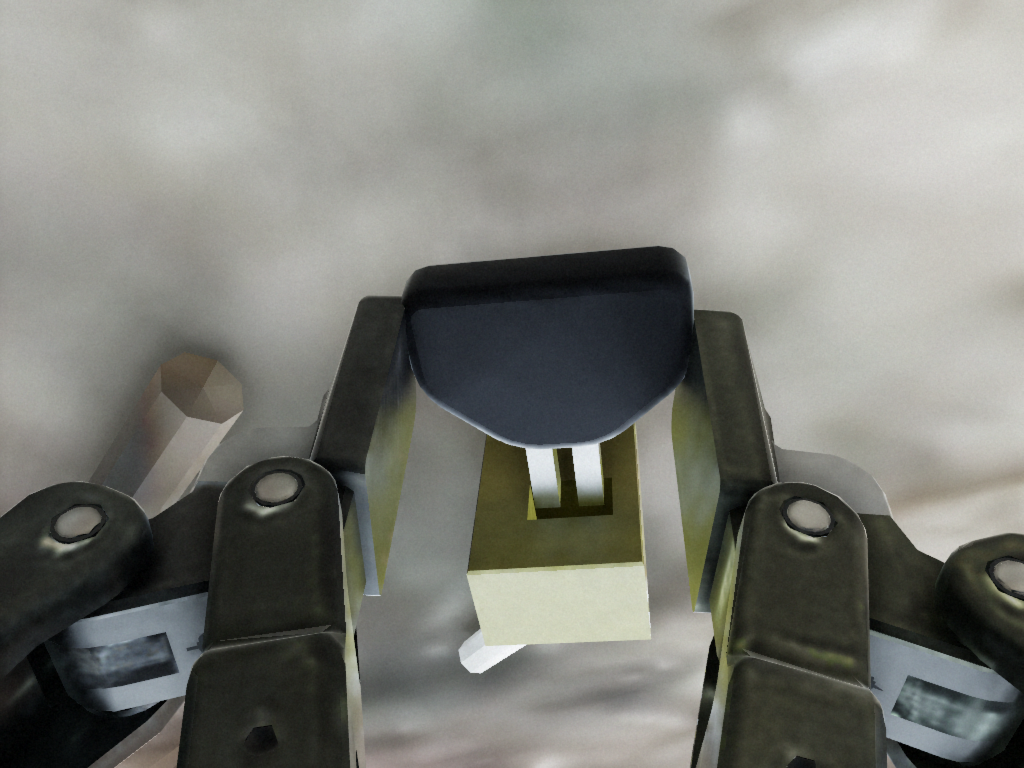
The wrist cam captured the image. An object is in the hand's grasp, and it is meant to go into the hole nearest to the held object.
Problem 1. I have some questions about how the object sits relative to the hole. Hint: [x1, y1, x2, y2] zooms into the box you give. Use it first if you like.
[480, 310, 740, 570]
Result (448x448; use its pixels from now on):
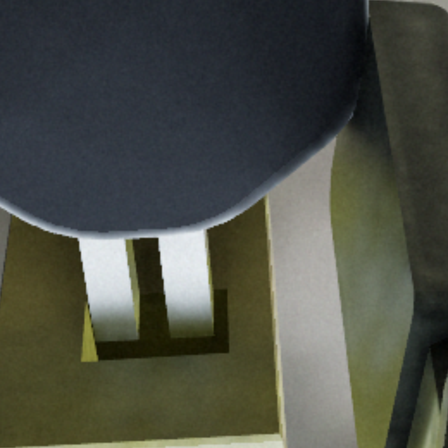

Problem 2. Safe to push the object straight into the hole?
Yes. It's lined up and straight, so push it straight in.

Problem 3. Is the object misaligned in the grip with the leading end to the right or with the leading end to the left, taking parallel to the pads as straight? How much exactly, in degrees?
9° right

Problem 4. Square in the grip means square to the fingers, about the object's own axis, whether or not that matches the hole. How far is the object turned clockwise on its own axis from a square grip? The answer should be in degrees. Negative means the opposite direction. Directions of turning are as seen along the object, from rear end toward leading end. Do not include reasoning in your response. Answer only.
+1

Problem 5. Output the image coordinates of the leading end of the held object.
(154, 316)

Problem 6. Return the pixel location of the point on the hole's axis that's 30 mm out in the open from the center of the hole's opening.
(114, 63)

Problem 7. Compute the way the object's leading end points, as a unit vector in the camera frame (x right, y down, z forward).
[0.13, 0.80, 0.59]

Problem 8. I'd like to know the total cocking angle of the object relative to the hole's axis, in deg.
1

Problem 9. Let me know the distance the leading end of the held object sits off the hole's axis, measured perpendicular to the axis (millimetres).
0.1
